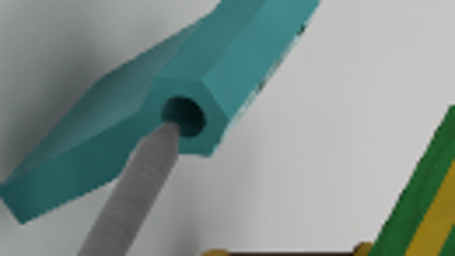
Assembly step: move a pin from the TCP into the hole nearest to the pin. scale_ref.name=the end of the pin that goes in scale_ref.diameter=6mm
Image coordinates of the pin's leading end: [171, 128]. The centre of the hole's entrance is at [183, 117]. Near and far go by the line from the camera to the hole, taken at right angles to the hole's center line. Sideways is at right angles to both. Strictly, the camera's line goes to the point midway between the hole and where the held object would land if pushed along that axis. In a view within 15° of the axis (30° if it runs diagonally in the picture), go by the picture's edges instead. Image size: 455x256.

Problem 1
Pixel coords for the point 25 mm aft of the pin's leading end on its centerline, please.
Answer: [115, 230]
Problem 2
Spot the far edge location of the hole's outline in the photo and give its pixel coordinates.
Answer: [170, 132]
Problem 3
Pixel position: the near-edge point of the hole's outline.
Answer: [195, 102]
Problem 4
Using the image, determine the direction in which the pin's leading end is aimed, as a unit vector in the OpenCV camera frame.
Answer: [0.38, -0.63, 0.68]
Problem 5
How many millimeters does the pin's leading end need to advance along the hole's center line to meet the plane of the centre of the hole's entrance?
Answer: 7 mm
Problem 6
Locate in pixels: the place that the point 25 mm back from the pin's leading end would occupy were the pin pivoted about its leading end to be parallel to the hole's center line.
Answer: [95, 221]
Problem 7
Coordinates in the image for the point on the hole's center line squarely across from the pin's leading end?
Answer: [163, 141]
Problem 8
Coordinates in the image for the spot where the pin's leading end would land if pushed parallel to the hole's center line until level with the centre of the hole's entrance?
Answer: [190, 104]
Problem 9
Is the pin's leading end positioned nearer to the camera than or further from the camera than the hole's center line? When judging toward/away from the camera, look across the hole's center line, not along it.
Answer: Nearer
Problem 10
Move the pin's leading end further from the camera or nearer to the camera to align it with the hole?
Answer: Further
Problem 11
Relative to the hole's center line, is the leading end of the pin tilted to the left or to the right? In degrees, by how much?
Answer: Left, 6°
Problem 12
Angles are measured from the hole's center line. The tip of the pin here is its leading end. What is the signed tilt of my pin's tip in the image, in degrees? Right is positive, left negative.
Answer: -6°
